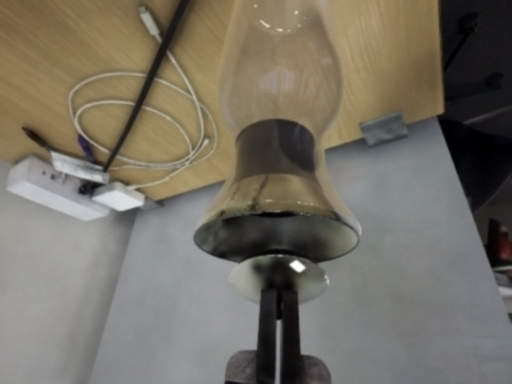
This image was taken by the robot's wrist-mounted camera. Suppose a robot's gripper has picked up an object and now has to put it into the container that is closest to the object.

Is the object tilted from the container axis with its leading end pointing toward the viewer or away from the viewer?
away
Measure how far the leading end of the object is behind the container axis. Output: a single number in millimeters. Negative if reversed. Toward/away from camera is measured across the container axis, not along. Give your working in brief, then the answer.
Leading end at (277, 271), container at (276, 244)
Gap along the axis ≈ 10.3 mm
Pushed straight in, it lands at (278, 252)
Its miss has a component of 7.8 px away from the viewer
Scale that way ≈ 0.58 px/mm
Offset = 7.8 / 0.58 = 13.4 mm
Answer: 13.4
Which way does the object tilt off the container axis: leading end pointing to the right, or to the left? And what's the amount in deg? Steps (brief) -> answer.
Leading end at (277, 271)
20 mm back along its center line: (278, 308)
If it were straight, that would be at (277, 312)
The difference has a component of 0.5 px to the right
At about 2.06 px/mm, that's 0.5 / 2.06 = 0.2 mm
Its back end leans asin(0.2 / 20) = 1° that way, so its leading end points to the left
Answer: 1 degree left
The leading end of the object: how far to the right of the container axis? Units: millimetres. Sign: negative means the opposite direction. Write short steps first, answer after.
Leading end at (277, 271), container at (276, 244)
Gap along the axis ≈ 10.3 mm
Pushed straight in, it lands at (278, 252)
Its miss has a component of 2.1 px to the right
Scale that way ≈ 1.9 px/mm
Offset = 2.1 / 1.9 = 1.1 mm
Answer: 1.1
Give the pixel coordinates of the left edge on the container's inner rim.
(200, 243)
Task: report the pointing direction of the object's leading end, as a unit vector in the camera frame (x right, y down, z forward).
[0.05, -0.67, 0.74]
